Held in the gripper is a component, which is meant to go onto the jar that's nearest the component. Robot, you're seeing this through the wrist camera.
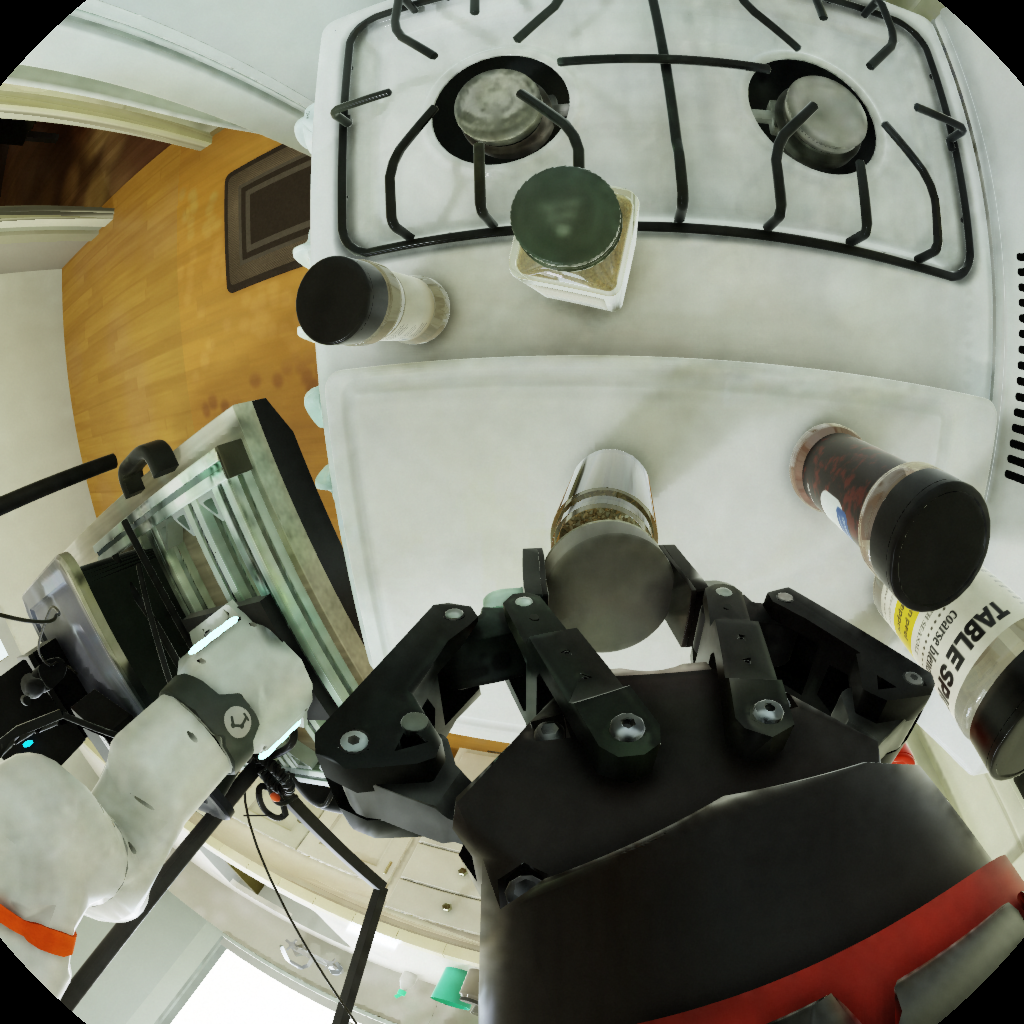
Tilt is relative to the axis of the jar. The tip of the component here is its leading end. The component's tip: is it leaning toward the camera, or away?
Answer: away
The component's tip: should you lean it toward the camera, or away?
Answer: toward
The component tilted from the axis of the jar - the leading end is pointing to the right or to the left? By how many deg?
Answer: 14 deg left
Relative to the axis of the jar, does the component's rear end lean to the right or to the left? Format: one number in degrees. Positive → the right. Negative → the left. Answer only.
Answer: +14
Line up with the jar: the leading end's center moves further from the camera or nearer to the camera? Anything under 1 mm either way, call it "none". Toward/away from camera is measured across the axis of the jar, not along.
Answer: nearer
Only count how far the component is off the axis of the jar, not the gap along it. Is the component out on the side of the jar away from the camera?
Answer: Yes
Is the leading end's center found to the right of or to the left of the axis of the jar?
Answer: right
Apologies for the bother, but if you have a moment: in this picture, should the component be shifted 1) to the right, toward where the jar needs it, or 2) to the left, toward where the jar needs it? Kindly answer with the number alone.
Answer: 2
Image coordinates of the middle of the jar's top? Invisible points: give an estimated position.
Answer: (602, 553)
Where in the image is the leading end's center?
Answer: (603, 579)
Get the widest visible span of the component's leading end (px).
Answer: 128
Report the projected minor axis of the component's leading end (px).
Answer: 112
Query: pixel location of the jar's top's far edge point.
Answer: (596, 598)
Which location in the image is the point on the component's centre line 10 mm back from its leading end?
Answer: (609, 593)
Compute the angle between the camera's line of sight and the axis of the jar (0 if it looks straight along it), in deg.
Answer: 25
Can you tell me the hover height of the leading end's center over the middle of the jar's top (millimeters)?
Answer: 13.0
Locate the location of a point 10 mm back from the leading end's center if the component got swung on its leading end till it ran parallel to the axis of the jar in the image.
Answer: (601, 594)
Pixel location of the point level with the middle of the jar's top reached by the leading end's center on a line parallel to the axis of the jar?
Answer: (605, 563)
